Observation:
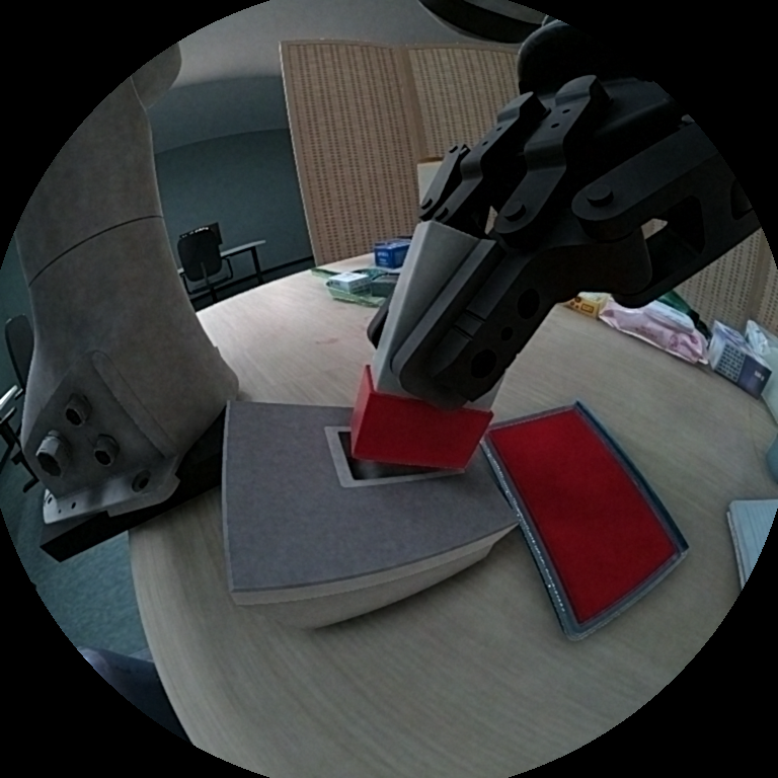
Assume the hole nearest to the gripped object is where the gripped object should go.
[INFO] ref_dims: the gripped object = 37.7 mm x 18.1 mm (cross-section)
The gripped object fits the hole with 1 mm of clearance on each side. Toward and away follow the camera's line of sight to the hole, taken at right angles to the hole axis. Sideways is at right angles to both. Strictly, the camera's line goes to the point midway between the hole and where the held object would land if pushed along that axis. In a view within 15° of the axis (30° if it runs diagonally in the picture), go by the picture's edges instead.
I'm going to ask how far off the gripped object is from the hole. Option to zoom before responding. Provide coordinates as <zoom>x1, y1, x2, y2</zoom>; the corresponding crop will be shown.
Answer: <zoom>300, 320, 520, 540</zoom>
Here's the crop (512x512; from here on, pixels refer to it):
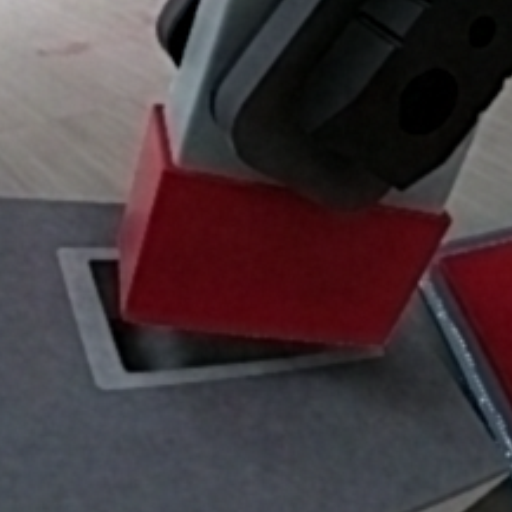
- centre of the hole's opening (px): [230, 307]
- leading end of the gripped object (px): [250, 294]
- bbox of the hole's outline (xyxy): [86, 257, 362, 374]
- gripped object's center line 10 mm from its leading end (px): [273, 237]
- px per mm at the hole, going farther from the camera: 4.5
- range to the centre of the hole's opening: 9.7 cm
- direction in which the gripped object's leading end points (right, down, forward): [-0.27, 0.86, 0.43]
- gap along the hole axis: 5 mm
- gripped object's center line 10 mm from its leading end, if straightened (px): [280, 243]
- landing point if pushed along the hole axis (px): [236, 317]
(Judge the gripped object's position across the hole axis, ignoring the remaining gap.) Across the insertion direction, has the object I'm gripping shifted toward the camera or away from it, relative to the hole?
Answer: It has shifted toward the camera.
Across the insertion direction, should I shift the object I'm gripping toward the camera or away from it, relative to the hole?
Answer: I should shift it away from the camera.
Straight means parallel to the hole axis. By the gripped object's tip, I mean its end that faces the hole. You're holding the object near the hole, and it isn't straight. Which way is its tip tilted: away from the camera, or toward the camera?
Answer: toward
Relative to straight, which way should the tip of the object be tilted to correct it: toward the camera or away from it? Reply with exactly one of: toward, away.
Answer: away
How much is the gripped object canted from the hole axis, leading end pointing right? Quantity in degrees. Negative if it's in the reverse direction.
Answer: +7
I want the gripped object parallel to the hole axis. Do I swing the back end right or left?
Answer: right
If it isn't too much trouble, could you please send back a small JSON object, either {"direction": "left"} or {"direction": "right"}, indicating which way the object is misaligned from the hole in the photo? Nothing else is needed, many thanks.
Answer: {"direction": "right"}
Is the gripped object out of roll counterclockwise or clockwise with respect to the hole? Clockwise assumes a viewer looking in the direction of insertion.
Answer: clockwise
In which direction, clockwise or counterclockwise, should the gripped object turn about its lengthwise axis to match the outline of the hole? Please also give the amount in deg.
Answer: 16° counterclockwise
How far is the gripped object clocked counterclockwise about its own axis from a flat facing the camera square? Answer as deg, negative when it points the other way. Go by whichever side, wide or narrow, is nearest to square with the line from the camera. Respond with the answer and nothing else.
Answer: +25
